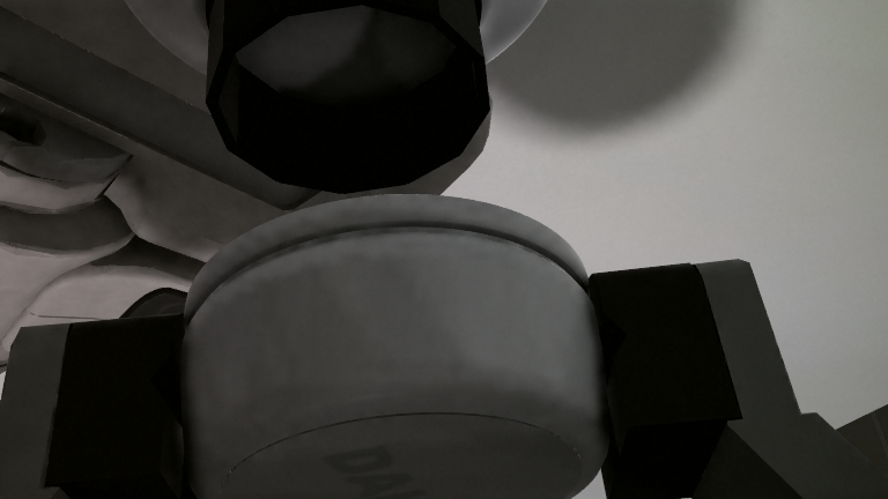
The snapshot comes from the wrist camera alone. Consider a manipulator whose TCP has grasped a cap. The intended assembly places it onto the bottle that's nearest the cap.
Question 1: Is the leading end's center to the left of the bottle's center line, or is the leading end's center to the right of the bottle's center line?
Right
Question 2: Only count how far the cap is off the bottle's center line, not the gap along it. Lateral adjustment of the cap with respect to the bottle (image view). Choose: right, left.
Left
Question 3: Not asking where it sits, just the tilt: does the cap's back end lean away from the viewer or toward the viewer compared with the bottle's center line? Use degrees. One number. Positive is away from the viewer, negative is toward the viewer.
0
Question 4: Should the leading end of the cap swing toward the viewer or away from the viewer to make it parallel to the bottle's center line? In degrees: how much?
0 deg
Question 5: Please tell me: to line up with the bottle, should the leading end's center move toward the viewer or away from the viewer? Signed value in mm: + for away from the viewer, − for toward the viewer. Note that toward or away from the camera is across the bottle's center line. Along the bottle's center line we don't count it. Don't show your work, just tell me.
4
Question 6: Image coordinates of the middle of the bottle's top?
(351, 106)
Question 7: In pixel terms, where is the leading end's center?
(390, 312)
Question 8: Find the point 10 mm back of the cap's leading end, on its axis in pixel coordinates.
(396, 402)
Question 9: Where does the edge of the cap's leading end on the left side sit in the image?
(188, 326)
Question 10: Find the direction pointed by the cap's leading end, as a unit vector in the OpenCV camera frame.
[-0.09, -0.82, 0.56]
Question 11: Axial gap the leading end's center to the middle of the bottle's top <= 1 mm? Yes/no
No
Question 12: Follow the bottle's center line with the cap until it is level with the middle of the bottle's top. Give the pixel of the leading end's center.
(372, 84)
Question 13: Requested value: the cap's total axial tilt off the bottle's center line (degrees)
1
